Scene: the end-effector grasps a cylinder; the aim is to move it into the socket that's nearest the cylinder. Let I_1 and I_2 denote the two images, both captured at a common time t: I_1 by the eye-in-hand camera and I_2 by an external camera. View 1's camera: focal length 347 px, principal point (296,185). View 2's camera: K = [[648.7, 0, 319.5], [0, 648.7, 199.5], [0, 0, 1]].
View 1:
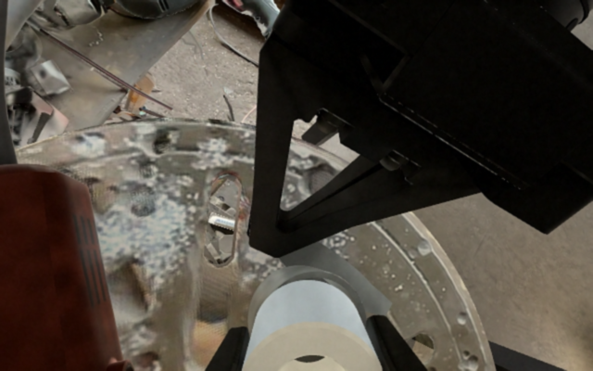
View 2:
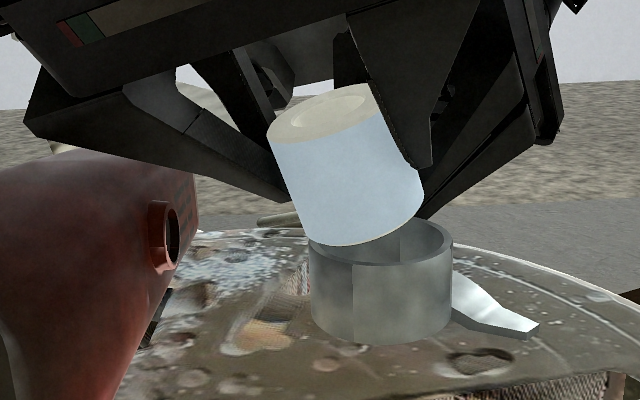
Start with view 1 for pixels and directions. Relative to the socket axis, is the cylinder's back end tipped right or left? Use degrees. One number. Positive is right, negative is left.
-15
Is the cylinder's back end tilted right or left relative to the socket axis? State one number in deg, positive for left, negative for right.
15
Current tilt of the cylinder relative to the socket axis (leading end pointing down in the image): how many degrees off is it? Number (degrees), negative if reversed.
-11
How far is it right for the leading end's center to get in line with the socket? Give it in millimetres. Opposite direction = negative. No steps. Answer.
4
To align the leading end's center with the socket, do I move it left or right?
right
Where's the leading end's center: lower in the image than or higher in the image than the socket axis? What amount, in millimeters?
higher, 2 mm
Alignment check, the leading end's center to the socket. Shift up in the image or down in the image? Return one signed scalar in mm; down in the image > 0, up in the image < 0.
2
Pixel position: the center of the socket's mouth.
(314,330)
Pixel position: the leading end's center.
(307,331)
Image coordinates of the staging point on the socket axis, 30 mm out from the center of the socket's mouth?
(351,361)
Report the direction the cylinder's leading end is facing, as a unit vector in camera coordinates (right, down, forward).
[0.00, -0.05, 1.00]
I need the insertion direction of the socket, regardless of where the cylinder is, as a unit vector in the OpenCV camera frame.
[-0.26, 0.13, 0.96]
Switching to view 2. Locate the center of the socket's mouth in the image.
(379,237)
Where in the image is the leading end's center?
(364,214)
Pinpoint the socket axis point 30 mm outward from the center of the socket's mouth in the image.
(379,131)
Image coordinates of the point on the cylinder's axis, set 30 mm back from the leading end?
(330,116)
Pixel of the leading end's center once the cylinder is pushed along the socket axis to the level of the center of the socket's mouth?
(365,234)
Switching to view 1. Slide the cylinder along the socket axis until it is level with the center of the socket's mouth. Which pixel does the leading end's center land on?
(302,326)
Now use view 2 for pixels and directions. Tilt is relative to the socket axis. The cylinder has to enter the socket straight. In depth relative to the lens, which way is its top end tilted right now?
Toward the lens
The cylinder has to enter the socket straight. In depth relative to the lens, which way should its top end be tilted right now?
Away from the lens
